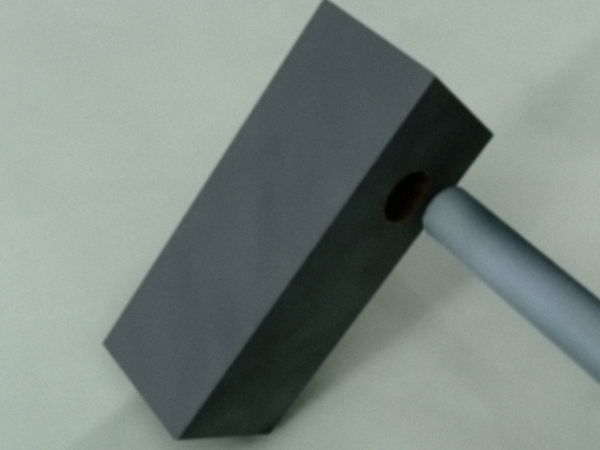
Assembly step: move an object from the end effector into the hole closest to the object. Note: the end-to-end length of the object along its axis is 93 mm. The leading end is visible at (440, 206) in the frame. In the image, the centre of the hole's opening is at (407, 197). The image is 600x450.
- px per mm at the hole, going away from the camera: 2.9
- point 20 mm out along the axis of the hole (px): (488, 264)
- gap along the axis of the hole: 6 mm
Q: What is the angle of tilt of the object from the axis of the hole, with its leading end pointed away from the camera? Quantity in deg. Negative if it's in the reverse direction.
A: +1
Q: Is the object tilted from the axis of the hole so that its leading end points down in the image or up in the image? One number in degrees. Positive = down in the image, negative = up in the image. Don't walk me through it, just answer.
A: -1
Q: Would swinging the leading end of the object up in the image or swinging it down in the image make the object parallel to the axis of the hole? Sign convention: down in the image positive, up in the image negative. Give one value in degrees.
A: +1
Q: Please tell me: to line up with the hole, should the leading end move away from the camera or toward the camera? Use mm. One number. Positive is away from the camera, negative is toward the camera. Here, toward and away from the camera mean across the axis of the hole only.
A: 0
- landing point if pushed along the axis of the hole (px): (416, 187)
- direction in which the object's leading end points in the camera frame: [-0.63, -0.64, 0.43]
